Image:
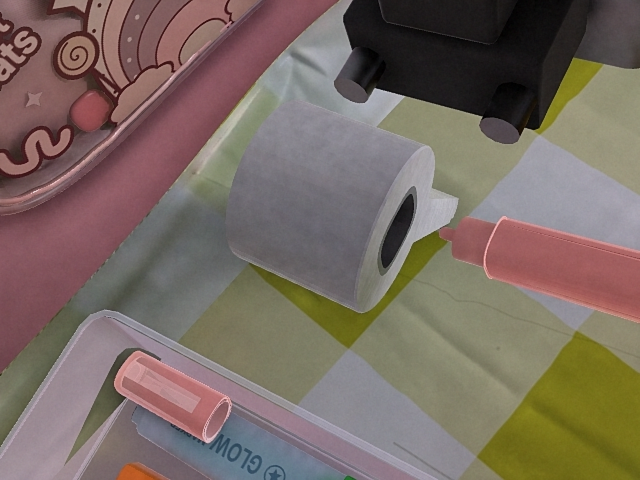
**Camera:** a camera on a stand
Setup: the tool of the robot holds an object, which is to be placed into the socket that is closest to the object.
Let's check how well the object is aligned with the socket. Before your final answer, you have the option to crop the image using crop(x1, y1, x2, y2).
crop(250, 60, 640, 450)
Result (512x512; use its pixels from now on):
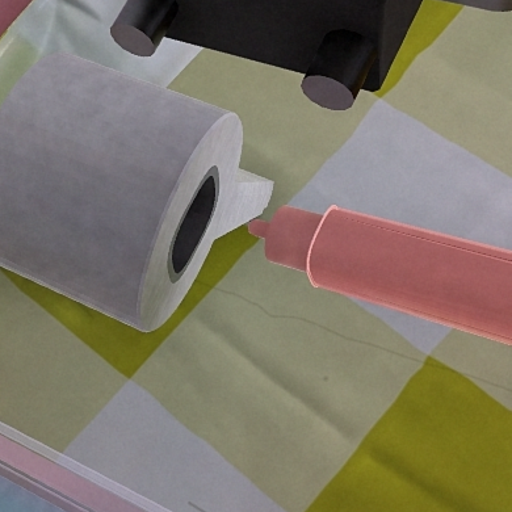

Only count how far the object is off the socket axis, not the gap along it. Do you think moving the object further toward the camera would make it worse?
Yes

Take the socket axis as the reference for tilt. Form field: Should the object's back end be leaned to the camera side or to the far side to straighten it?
The back end should be leaned 14.0° to the far side.

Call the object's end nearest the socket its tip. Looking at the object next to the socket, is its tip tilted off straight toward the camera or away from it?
Its tip is tilted off away from the camera.

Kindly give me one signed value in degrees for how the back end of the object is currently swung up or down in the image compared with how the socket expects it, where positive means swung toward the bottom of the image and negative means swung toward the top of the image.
-5.7°

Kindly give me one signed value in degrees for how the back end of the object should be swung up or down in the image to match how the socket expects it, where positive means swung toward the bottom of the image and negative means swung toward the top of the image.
+5.7°
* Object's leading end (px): (248, 225)
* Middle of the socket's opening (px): (194, 225)
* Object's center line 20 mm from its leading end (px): (345, 252)
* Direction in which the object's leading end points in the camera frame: [-0.80, -0.25, 0.55]
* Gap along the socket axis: 10.8 mm
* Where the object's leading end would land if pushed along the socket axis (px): (199, 205)
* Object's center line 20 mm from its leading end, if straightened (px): (346, 264)
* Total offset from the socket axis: 5.0 mm
